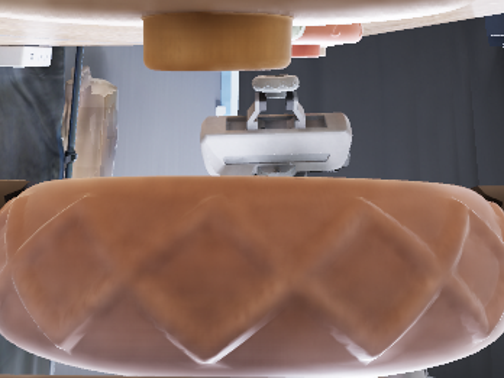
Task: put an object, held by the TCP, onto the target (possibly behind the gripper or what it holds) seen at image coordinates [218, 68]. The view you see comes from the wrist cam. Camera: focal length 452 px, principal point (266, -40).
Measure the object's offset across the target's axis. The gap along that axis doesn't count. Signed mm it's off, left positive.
-6.4 mm
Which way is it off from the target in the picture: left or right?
Right
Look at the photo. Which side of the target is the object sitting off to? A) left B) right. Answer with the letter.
B
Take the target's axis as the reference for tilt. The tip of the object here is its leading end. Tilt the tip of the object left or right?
Left
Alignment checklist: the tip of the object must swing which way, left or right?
left
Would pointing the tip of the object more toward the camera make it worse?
No
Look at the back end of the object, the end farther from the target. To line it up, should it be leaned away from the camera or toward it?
Away
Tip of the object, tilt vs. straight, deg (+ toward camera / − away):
-17°
